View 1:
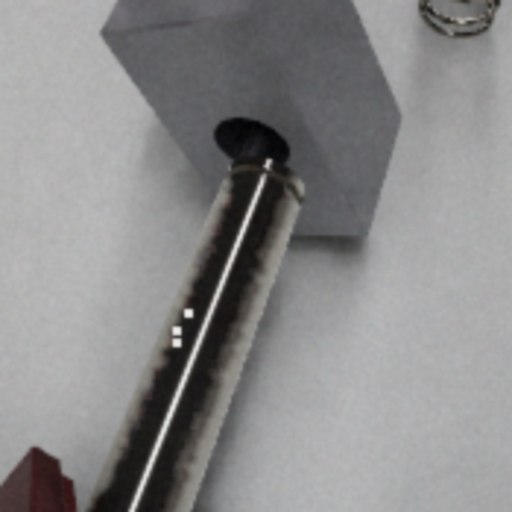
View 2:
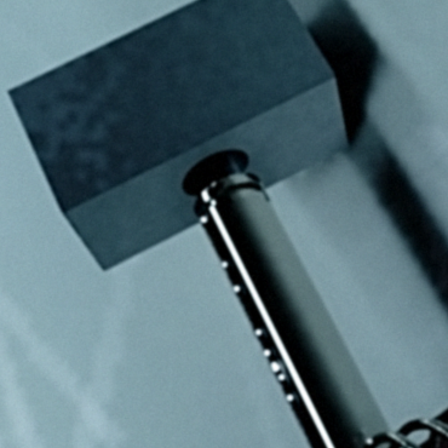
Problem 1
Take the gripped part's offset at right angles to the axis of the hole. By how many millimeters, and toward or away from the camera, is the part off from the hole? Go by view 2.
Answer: 5.5 mm toward the camera.
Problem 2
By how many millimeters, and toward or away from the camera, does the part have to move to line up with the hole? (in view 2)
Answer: 5.5 mm away from the camera.
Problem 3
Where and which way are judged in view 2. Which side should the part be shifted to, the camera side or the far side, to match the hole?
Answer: The far side, 5.5 mm.
